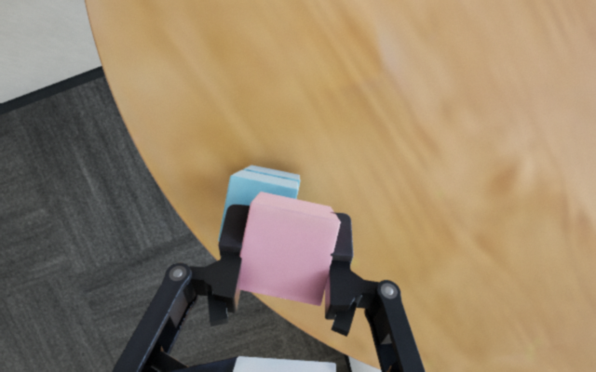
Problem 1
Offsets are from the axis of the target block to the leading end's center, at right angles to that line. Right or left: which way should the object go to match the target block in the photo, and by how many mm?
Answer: Left, 13.4 mm
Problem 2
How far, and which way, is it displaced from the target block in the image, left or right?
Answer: 13.4 mm right
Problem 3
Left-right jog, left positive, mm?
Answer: 13.4 mm
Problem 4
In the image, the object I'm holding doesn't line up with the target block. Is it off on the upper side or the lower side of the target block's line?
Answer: lower
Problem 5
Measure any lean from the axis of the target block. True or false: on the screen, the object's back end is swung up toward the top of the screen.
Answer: True
